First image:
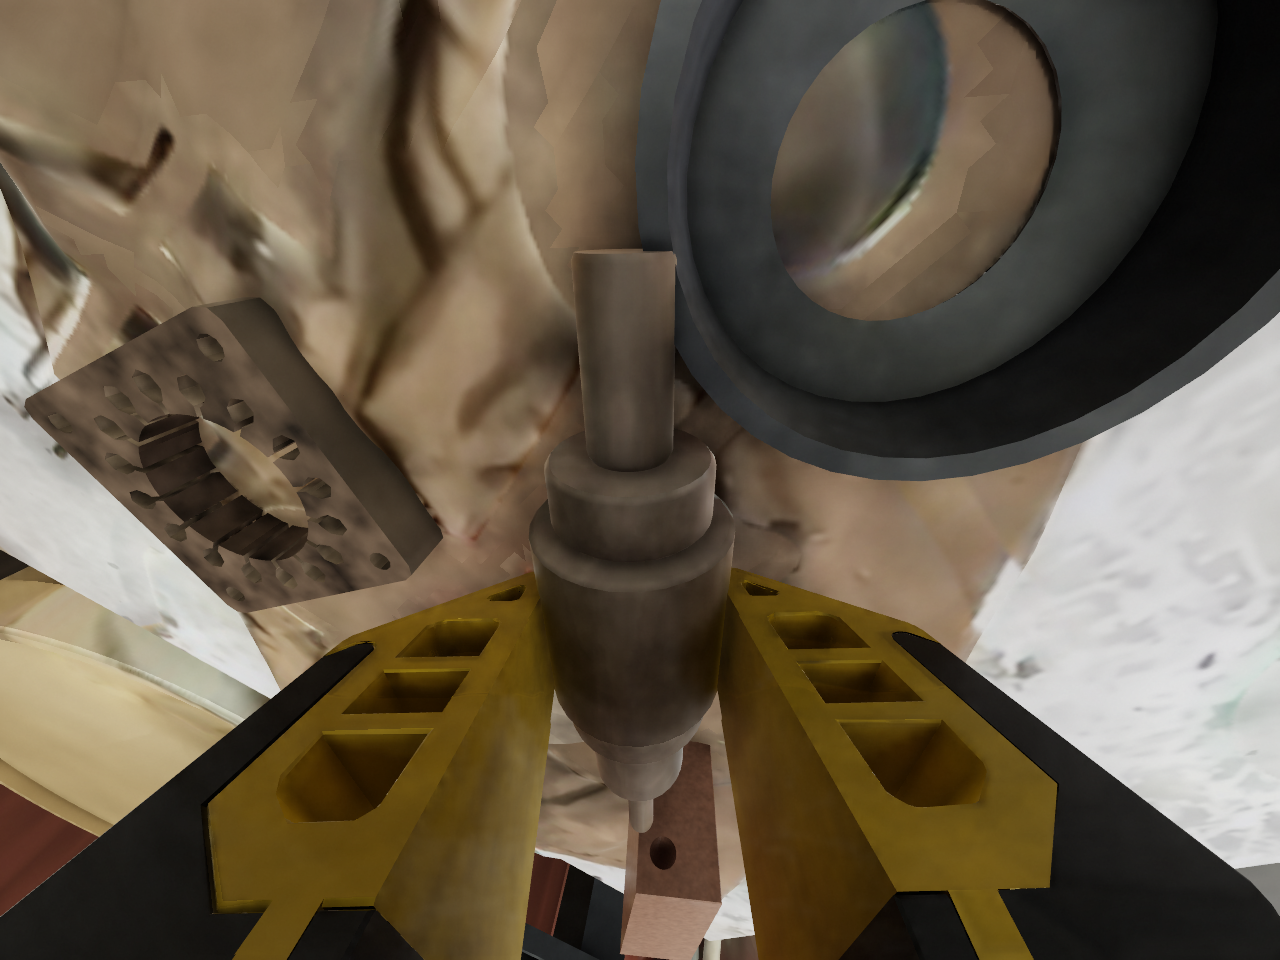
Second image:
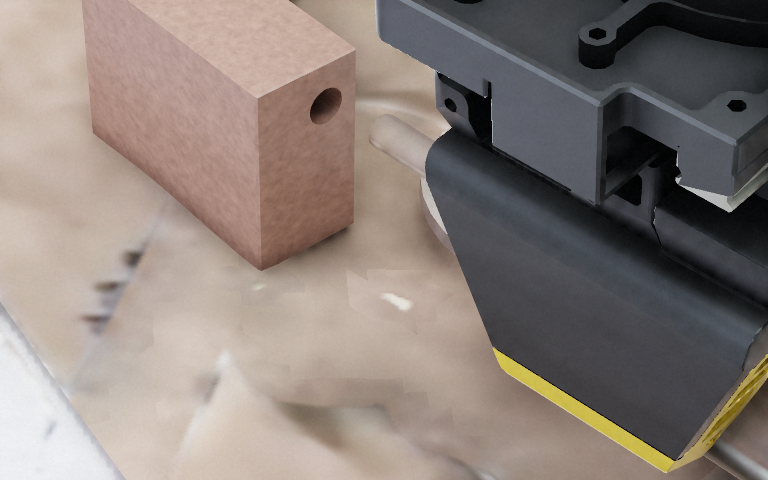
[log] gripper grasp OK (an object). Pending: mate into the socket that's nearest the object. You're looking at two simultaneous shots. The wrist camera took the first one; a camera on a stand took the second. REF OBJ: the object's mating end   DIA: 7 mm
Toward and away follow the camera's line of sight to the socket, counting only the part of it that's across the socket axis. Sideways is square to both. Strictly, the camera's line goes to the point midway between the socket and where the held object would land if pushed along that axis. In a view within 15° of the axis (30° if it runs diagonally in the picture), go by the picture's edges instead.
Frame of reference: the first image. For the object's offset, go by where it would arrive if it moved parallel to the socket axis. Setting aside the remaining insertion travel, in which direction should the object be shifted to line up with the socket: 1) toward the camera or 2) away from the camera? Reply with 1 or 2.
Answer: 1
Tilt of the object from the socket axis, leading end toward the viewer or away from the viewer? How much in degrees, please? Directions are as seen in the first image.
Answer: 0°
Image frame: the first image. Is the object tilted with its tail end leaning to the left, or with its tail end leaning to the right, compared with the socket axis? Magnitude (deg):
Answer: Left, 7°
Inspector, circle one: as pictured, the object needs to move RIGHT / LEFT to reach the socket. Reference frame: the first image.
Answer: Right
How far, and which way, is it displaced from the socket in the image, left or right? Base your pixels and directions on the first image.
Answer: 8.2 mm left
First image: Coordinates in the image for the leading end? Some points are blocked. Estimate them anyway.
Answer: [641, 819]
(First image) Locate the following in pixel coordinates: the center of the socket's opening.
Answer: [663, 852]
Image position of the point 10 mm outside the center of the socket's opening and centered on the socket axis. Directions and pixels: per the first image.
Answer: [667, 837]
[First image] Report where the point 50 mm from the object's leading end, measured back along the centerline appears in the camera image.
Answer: [638, 711]
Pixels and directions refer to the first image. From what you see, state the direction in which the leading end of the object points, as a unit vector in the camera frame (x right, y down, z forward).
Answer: [0.02, 0.87, 0.49]
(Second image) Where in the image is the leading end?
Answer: [380, 129]
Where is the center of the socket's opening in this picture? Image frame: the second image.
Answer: [325, 106]
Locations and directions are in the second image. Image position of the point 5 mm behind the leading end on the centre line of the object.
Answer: [400, 141]
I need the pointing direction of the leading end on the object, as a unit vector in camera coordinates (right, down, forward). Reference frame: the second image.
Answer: [-0.74, -0.48, 0.47]
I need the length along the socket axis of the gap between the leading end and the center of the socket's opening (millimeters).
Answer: 7.1 mm
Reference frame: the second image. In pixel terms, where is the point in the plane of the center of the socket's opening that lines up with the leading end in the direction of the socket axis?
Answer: [355, 110]
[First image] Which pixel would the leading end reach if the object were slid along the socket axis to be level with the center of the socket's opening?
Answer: [638, 830]
